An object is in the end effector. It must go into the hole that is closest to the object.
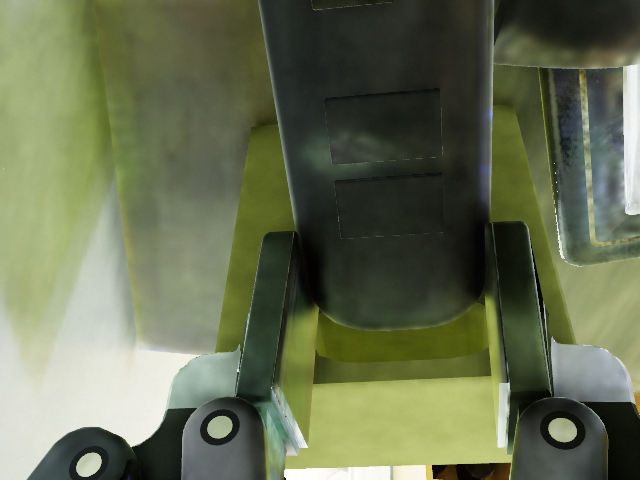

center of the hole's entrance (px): (401, 330)
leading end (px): (399, 320)
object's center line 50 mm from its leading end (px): (381, 94)
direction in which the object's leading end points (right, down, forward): [0.12, 0.82, 0.56]
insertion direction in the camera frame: [0.13, 0.69, 0.71]
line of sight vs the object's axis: 49°
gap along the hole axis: 0.4 cm
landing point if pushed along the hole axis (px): (400, 330)
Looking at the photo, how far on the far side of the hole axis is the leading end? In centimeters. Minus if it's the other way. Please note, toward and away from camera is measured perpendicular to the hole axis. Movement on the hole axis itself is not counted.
0.0
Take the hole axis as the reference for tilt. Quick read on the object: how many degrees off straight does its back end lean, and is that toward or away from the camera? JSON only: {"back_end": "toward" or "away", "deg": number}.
{"back_end": "away", "deg": 12}
